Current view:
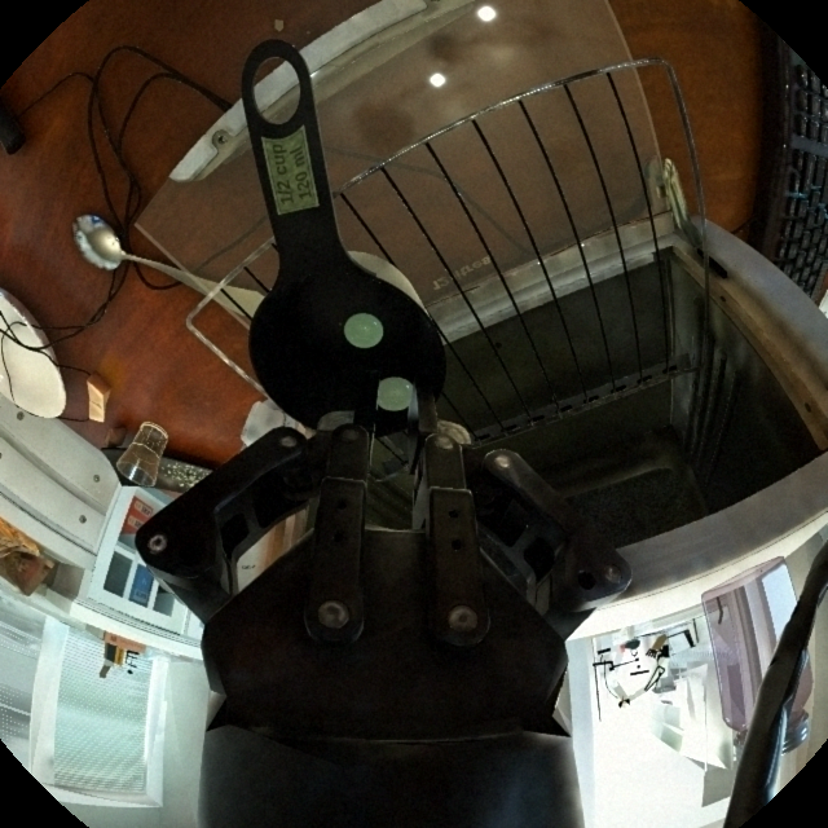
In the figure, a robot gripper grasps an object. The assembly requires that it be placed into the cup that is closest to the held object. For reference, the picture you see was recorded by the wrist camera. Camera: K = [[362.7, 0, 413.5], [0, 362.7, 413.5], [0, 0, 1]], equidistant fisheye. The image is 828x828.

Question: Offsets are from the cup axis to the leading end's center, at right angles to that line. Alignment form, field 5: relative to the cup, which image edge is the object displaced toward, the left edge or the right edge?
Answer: Right edge

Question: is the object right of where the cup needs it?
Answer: yes

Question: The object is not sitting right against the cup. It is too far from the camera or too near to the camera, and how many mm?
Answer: Too far from the camera, by 4.8 mm.
